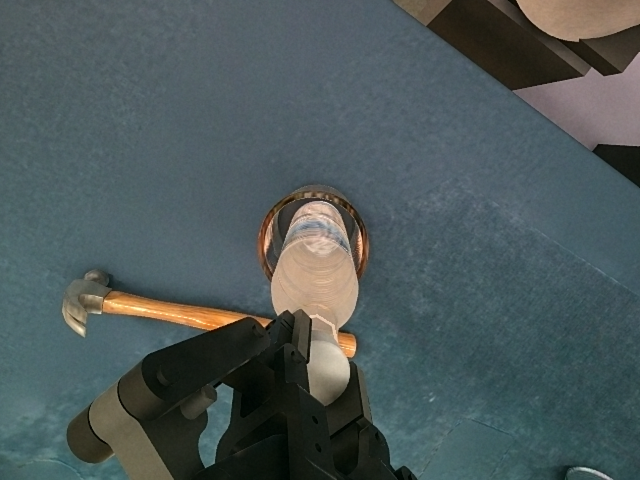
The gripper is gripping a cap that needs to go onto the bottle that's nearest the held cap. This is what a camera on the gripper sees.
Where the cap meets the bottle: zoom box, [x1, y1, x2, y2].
[250, 290, 370, 410]
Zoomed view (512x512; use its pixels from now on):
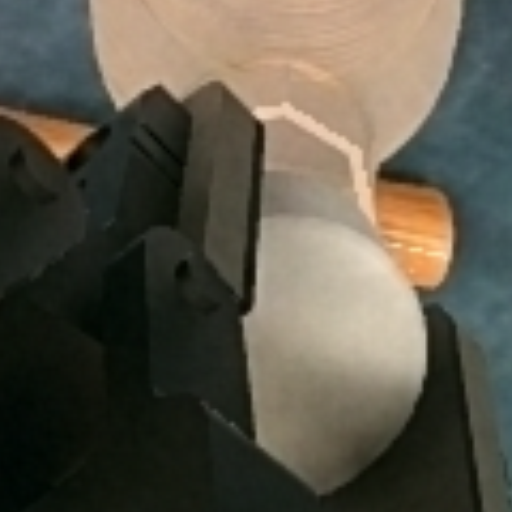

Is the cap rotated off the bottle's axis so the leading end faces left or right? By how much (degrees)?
Left, 11°

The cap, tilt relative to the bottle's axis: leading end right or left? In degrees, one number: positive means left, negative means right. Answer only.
11

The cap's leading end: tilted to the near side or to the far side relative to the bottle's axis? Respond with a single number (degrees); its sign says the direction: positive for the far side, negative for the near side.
8

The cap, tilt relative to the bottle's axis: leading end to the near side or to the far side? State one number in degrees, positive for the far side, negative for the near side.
8

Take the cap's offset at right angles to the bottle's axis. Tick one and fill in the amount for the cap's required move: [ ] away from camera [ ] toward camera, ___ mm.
Toward camera, 6.6 mm
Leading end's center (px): (257, 307)
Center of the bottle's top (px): (265, 205)
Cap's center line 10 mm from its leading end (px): (273, 348)
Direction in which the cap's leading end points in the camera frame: [-0.19, -0.13, 0.97]
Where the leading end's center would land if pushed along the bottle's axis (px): (260, 258)
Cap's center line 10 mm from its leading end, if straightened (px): (253, 361)
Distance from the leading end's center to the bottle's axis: 6.6 mm
